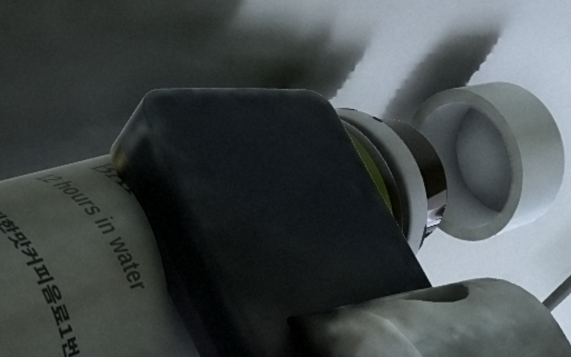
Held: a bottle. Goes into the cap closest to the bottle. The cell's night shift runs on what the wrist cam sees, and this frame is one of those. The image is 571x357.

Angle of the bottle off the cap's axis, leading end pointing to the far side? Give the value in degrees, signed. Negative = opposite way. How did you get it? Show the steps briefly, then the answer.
Leading end at (394, 182)
50 mm back along its center line: (69, 304)
If it were straight, that would be at (20, 282)
The difference has a component of 33.8 px to the near side
At about 4.6 px/mm, that's 33.8 / 4.6 = 7.3 mm
Its rear end leans asin(7.3 / 50) = 8° that way, so its leading end points to the far side
Answer: 8
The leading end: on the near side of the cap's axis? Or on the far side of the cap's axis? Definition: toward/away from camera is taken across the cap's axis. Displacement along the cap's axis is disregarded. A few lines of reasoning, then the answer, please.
Leading end at (394, 182), cap at (460, 166)
Gap along the axis ≈ 16.2 mm
Pushed straight in, it lands at (476, 159)
Its miss has a component of 16.8 px to the near side
Scale that way ≈ 5.38 px/mm
Offset = 16.8 / 5.38 = 3.1 mm
Answer: Near side
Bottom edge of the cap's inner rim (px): (477, 227)
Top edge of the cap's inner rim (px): (444, 104)
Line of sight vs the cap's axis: 43°
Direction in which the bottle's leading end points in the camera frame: [0.59, -0.26, 0.77]
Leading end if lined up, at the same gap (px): (378, 188)
